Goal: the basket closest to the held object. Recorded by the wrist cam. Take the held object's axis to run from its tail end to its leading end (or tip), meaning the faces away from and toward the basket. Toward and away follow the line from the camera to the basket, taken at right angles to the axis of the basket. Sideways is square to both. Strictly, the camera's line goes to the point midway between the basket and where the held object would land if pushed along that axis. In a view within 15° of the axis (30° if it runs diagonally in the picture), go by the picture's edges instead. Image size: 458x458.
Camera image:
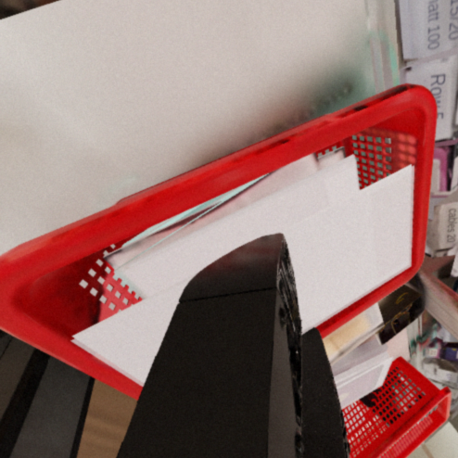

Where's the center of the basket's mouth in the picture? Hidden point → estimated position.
x=296, y=277
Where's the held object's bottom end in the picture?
x=294, y=288
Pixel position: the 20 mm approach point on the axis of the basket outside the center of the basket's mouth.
x=310, y=300
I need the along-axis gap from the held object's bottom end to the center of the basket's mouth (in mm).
18.6 mm
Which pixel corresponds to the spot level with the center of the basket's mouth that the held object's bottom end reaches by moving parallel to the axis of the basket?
x=282, y=267
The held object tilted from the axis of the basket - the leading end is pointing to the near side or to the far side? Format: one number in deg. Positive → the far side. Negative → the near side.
0
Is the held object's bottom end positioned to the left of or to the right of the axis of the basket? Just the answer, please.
left
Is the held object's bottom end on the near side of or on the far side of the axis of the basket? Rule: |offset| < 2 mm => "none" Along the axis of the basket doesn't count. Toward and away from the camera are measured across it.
near side
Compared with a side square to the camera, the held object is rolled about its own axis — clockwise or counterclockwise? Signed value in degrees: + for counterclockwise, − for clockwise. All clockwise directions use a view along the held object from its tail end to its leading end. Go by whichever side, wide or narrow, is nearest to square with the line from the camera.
-4
